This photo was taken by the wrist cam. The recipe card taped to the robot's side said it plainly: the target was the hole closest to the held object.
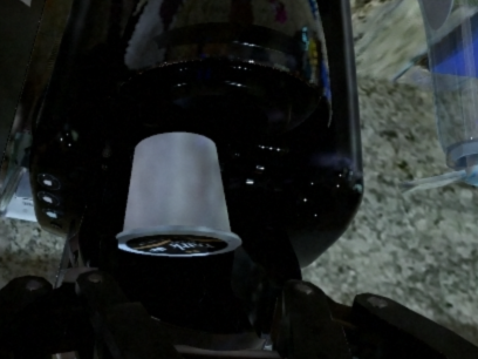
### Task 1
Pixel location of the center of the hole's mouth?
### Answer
[210, 123]
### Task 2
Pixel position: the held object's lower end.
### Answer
[174, 150]
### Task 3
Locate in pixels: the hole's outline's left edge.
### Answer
[157, 120]
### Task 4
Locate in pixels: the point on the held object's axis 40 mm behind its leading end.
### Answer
[175, 238]
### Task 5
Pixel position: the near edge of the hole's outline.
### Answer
[215, 94]
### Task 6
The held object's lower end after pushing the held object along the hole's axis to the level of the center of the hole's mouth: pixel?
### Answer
[177, 125]
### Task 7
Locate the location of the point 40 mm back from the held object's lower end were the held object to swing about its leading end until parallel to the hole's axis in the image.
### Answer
[163, 237]
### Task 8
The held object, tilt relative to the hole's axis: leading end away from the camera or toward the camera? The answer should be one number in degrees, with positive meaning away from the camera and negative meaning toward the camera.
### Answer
1
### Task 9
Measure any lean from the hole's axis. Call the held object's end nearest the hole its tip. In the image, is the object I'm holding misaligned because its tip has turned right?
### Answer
No
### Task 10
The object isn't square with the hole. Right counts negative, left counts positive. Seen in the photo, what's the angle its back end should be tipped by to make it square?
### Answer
7°
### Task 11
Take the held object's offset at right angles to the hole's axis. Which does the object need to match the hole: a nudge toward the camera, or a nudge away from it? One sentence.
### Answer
It needs a nudge toward the camera.
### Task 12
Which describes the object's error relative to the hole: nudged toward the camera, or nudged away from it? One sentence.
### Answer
It's nudged away from the camera.
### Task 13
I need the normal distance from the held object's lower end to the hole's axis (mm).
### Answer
14.7 mm
